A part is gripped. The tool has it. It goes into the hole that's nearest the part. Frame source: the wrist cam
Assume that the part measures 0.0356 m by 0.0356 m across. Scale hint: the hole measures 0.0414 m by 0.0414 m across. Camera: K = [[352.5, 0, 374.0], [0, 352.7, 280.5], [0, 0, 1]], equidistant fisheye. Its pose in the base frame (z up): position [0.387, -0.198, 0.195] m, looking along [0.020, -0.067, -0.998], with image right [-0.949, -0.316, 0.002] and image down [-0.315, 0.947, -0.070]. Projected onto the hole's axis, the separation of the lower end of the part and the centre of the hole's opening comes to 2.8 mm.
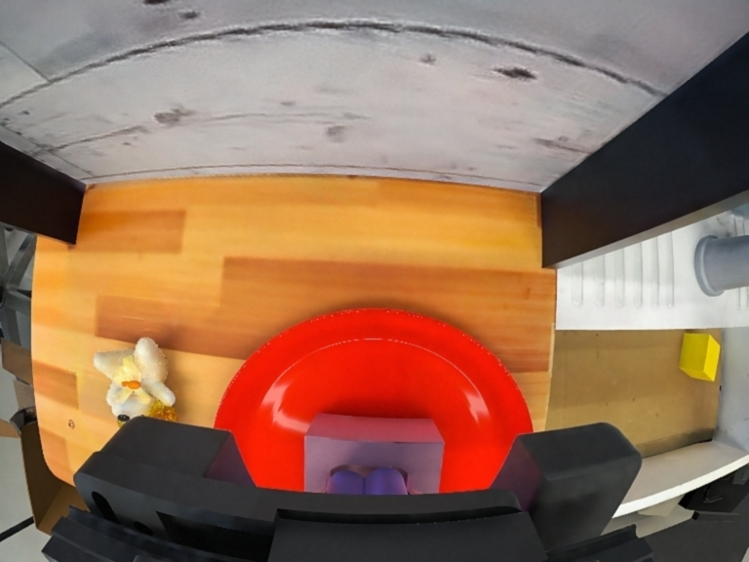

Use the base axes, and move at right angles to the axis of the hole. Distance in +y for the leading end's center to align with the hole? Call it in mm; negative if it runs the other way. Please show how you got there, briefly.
Move right ≈ 0.1 mm, along [-0.96, -0.29, 0.00]
Move away from the camera ≈ 2.1 mm, along [-0.29, 0.96, 0.00]
y: 0.1 × -0.29 + 2.1 × 0.96 = 2.0 mm
Answer: +2.0

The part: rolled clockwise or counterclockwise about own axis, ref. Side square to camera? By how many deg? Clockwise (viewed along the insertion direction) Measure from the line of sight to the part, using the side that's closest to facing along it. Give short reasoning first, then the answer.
Across its leading end, its midline runs from (330, 503) to (405, 497)
Square to the camera, that would run from (330, 500) to (405, 500)
So it's rolled about 5° counterclockwise
Answer: 5 degrees counterclockwise

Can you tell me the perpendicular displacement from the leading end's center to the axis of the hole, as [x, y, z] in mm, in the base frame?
[-0.7, 2.0, 0.0]

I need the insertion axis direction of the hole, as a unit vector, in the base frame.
[0.00, 0.00, -1.00]

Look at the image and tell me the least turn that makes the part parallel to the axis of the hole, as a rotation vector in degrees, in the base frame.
[-6, -1, 0]

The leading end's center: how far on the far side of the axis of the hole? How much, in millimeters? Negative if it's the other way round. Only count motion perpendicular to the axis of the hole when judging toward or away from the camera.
-2.1

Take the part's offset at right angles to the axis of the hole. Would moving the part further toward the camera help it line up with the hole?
No

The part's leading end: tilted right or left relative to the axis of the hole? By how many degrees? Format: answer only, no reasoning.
1 degree left

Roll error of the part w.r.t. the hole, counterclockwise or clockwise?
Counterclockwise

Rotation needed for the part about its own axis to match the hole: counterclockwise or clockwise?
Clockwise

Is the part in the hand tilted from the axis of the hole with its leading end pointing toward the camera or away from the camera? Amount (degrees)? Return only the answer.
6 degrees away

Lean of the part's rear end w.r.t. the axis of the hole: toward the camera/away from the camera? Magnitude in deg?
6 degrees toward
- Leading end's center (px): (367, 501)
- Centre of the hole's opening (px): (367, 501)
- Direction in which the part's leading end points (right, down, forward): [-0.02, 0.17, 0.99]
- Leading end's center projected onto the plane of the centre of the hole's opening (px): (367, 498)
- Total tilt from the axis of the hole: 6 degrees
